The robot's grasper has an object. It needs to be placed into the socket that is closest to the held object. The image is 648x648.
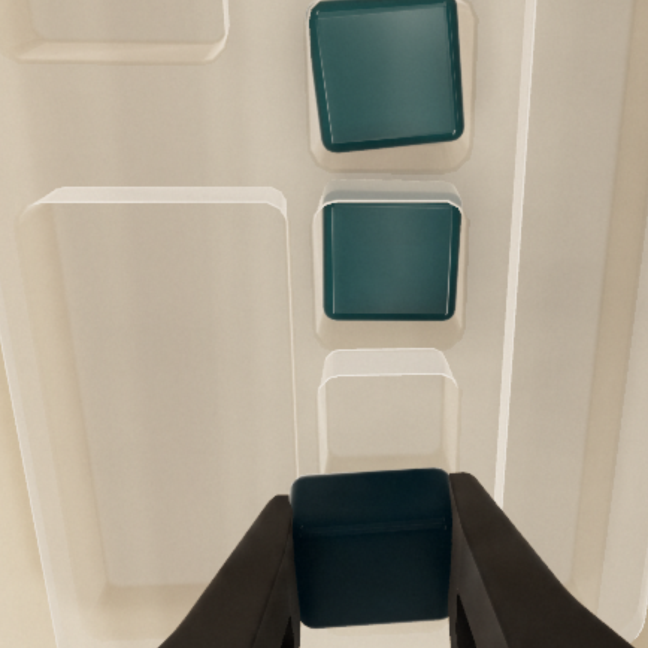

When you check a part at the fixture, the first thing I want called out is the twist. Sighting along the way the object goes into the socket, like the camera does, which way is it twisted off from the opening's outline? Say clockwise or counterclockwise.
counterclockwise
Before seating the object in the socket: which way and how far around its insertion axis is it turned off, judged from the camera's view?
counterclockwise 3°
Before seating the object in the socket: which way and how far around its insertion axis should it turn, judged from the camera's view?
clockwise 3°
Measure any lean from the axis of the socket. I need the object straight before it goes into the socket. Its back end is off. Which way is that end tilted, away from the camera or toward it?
Away from the camera.
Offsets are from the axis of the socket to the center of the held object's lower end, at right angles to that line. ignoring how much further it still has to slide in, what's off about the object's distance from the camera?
it's too close
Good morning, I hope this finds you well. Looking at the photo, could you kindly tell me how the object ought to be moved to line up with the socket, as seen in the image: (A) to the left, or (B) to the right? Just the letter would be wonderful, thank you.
B
